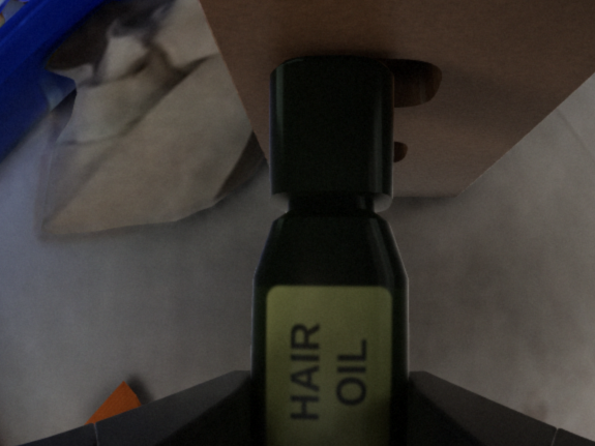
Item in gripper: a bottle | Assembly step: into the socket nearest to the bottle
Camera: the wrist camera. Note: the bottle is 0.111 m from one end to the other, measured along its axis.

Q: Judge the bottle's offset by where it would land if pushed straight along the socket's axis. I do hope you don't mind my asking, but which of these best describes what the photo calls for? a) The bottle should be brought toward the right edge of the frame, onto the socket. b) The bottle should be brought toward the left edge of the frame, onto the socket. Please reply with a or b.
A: a
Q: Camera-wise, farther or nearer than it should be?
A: Nearer
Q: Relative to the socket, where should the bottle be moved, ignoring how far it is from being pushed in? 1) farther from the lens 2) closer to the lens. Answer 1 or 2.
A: 1
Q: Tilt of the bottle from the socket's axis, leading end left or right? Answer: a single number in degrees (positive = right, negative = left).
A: 0
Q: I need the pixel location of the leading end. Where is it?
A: (332, 77)
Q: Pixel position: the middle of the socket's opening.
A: (377, 85)
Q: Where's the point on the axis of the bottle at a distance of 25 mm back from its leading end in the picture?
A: (331, 204)
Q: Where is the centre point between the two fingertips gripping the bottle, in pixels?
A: (337, 389)
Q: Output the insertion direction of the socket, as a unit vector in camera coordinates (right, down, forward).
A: [0.00, -0.99, 0.13]
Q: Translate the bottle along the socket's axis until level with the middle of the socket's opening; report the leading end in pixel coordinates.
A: (332, 71)
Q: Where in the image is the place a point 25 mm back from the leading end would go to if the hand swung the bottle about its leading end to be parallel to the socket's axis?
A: (332, 204)
